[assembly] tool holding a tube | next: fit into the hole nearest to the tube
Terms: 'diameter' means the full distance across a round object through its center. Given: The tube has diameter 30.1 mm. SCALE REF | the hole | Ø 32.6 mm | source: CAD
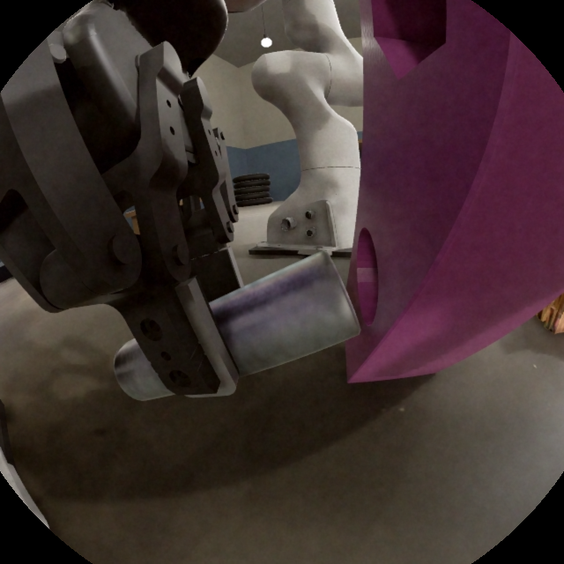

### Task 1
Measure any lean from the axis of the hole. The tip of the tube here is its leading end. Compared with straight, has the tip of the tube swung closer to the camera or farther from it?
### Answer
closer
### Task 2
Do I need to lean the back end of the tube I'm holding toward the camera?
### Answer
Yes.
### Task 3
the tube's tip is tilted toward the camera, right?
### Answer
yes
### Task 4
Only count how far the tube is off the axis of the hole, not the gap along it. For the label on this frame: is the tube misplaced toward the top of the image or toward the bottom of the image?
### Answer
Bottom
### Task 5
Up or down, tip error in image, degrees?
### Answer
Up 21°
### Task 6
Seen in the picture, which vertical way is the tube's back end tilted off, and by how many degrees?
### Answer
Down, 21°
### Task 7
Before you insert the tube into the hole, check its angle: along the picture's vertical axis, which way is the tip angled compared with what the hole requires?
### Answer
Up
